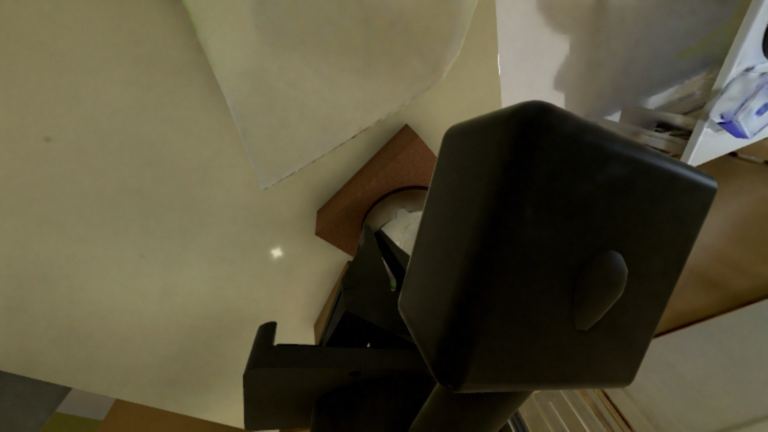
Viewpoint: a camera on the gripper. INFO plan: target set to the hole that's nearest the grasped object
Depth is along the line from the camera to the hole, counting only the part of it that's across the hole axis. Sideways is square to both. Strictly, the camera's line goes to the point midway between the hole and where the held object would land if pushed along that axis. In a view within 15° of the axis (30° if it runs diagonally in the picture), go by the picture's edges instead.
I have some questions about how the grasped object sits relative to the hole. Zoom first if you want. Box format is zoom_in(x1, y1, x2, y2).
zoom_in(300, 140, 500, 340)
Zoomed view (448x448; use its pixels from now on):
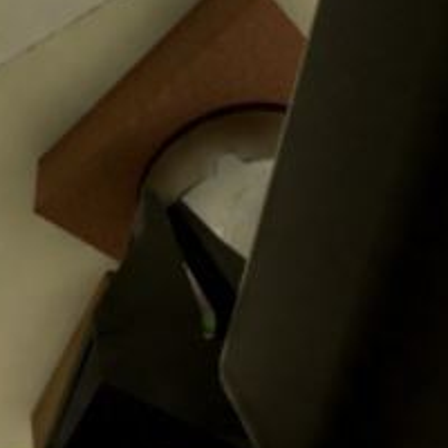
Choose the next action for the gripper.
Tilt the grasped object's rear end 3° away from the camera, pivoting on its leading end. Shift the grasped object 0.5 mm right. Then push it straight in.
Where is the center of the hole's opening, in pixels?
(241, 195)
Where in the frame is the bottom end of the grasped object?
(243, 203)
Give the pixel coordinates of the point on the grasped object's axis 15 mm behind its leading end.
(253, 228)
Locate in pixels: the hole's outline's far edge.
(268, 260)
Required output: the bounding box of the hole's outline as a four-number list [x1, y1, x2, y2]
[136, 102, 341, 270]
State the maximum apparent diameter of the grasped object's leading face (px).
212 px
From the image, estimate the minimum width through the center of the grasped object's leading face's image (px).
164 px
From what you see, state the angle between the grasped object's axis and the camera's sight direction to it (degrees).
40°
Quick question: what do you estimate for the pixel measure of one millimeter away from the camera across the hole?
1.9
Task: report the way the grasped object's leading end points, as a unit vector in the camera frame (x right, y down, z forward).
[-0.14, -0.55, 0.83]
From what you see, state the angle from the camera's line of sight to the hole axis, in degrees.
42°
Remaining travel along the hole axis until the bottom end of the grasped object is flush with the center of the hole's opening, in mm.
5.3 mm
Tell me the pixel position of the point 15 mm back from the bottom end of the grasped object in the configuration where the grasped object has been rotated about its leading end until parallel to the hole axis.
(254, 230)
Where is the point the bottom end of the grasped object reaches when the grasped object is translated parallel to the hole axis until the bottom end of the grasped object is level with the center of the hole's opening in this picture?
(239, 195)
